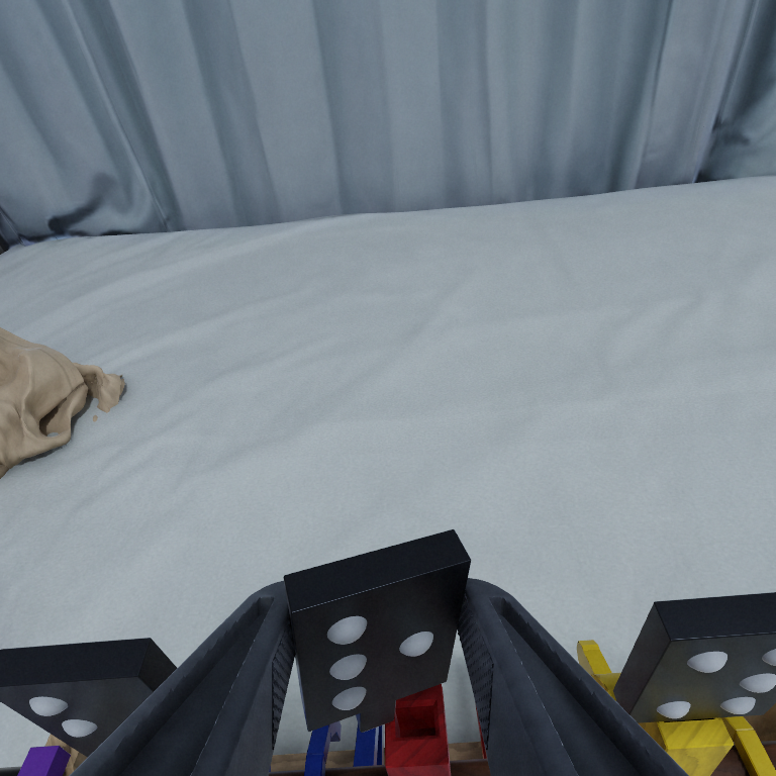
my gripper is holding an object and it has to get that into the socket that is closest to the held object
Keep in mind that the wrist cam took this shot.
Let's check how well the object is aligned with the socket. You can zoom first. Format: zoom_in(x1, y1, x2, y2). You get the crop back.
zoom_in(280, 556, 500, 776)
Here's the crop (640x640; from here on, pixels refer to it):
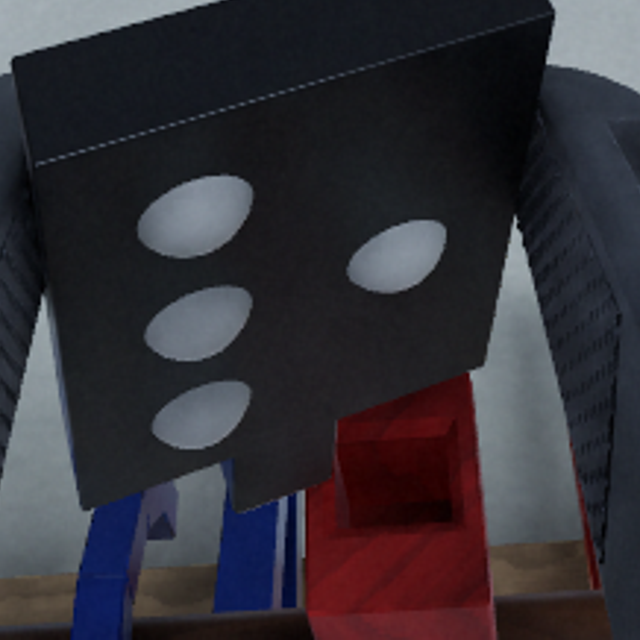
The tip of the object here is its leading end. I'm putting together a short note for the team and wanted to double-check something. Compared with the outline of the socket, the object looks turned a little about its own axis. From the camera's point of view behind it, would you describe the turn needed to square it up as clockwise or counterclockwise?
Clockwise
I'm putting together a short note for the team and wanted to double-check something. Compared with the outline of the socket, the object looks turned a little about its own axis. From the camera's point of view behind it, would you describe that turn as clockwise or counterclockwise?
Counterclockwise
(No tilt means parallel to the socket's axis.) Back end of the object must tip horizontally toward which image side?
Left
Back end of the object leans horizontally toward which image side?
Right
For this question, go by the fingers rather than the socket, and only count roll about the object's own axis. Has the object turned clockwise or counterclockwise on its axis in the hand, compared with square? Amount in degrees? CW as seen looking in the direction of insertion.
19° counterclockwise
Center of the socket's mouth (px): [391, 476]
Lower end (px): [274, 478]
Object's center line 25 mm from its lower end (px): [279, 319]
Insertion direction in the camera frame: [0.11, 0.80, 0.59]
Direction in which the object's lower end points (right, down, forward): [-0.03, 0.81, 0.58]
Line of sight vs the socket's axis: 21°
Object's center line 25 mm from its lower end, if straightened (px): [227, 326]
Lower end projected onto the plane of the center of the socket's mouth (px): [280, 499]
